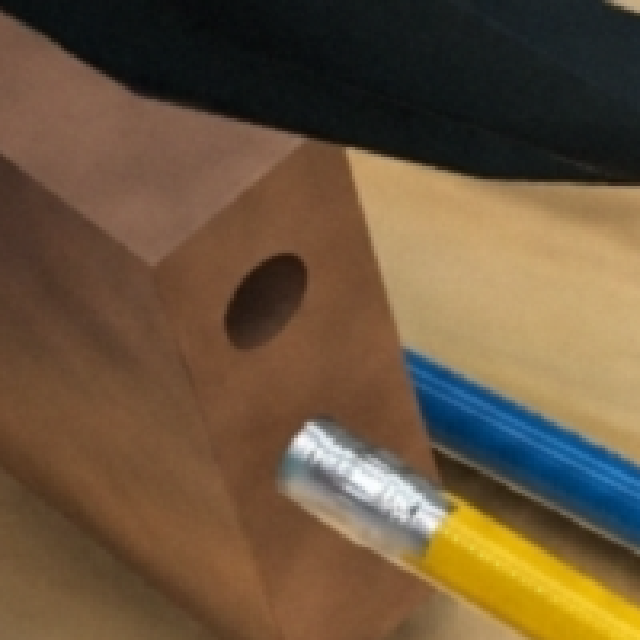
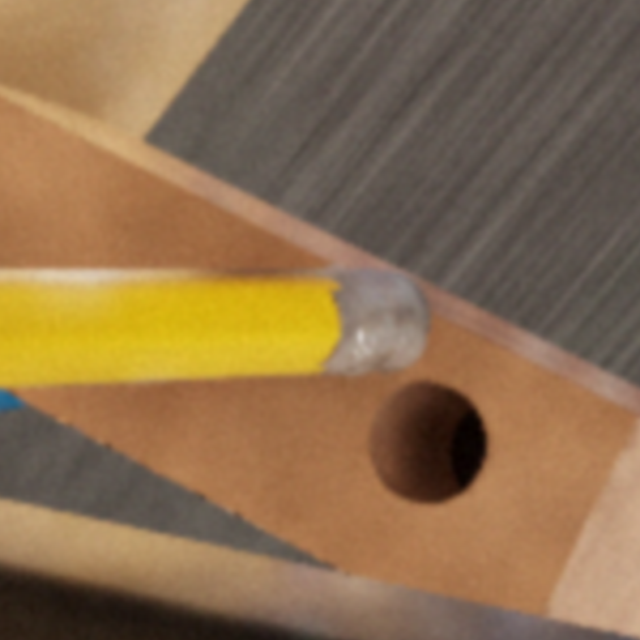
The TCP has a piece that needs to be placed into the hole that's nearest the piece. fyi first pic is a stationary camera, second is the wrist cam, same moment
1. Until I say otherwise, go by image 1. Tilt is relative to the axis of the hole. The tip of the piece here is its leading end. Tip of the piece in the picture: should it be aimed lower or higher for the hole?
higher
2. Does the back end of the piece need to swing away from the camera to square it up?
No
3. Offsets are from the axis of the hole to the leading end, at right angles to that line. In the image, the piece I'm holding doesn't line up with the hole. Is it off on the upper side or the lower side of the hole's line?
lower
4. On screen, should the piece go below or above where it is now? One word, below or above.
above
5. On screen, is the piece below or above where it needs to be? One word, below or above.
below
